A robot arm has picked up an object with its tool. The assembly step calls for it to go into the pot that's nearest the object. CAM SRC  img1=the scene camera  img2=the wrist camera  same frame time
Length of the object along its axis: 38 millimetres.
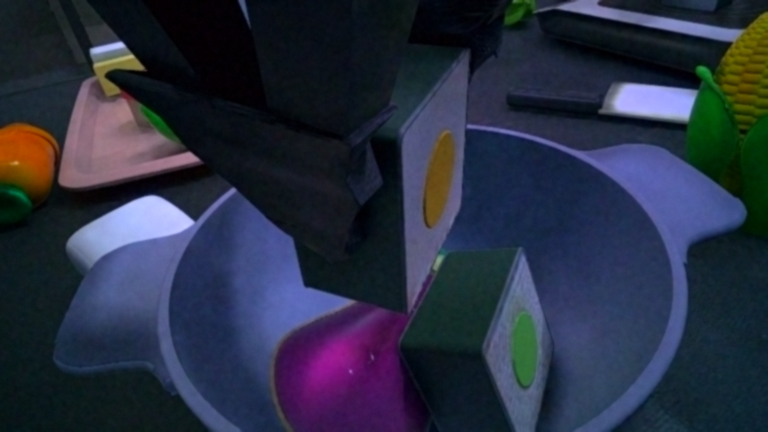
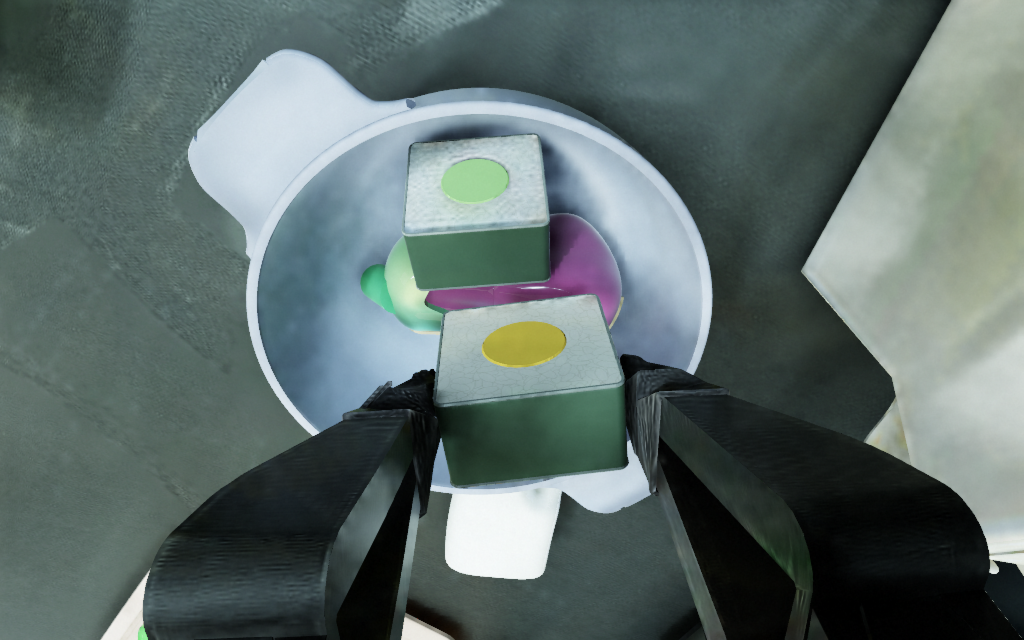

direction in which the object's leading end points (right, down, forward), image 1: [0.06, 0.79, 0.61]
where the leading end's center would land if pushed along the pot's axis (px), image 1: (393, 262)

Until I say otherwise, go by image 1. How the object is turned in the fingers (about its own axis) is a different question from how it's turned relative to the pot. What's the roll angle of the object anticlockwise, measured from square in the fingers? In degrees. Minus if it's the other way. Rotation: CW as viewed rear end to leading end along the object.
5
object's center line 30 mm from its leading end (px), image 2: (532, 414)
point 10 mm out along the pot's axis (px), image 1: (404, 200)
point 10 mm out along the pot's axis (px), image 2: (483, 356)

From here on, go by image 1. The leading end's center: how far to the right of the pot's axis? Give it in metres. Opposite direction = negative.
-0.0041
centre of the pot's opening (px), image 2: (483, 333)
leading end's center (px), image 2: (524, 339)

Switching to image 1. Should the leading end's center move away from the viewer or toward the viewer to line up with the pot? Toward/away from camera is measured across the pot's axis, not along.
away

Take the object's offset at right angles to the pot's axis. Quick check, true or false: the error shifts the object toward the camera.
True
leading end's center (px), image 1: (390, 244)
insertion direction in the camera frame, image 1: [0.10, 0.80, 0.59]
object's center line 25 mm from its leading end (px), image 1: (384, 143)

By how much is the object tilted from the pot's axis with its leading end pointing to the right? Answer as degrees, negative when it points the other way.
-3
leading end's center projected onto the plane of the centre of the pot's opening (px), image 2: (523, 328)
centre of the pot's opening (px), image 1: (407, 234)
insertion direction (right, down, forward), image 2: [-0.03, -0.54, 0.84]

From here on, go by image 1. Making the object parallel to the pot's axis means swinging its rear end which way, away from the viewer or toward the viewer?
away
